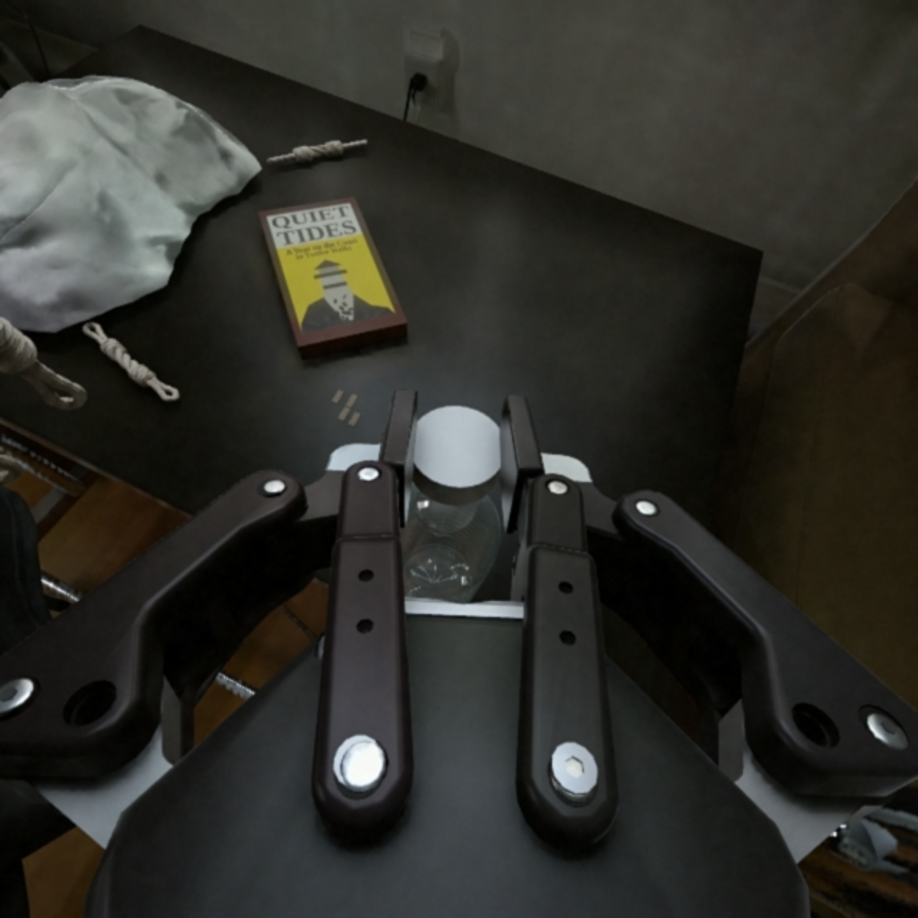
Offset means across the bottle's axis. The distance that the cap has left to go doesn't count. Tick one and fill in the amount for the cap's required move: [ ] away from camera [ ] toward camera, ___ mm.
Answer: Away from camera, 4.6 mm
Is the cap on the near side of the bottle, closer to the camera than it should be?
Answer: Yes
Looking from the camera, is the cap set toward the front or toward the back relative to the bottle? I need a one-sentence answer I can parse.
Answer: It is set toward the front.
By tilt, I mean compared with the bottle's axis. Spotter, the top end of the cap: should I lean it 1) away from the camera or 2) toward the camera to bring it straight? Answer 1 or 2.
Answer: 2
